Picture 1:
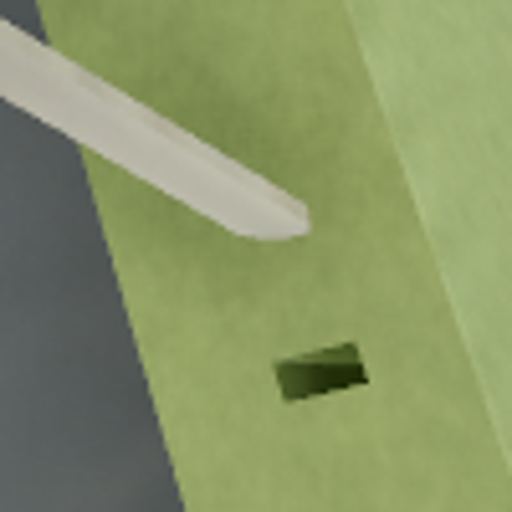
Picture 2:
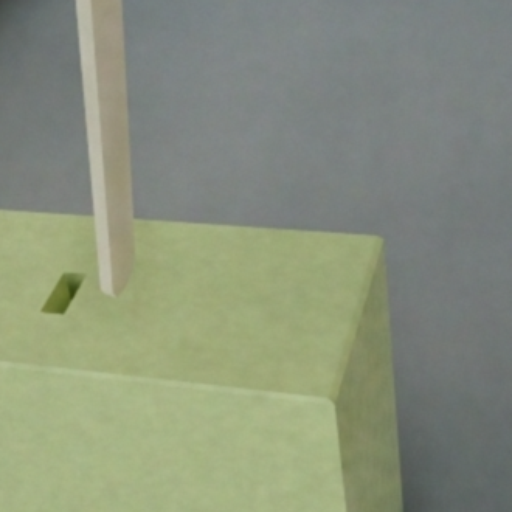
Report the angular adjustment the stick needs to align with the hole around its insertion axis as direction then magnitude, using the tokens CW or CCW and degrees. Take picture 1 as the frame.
CCW 6

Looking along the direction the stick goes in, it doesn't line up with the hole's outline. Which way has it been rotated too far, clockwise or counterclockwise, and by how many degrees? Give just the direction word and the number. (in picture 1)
clockwise 6

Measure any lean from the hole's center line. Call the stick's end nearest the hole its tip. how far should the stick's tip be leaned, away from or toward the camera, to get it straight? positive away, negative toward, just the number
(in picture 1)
-5°

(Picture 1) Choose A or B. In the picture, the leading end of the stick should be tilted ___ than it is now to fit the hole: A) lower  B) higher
B

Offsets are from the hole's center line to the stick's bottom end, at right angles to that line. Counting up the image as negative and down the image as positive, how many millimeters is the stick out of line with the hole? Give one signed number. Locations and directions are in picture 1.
-10 mm

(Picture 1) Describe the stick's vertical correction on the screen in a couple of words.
Move it down

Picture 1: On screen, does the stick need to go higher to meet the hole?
No
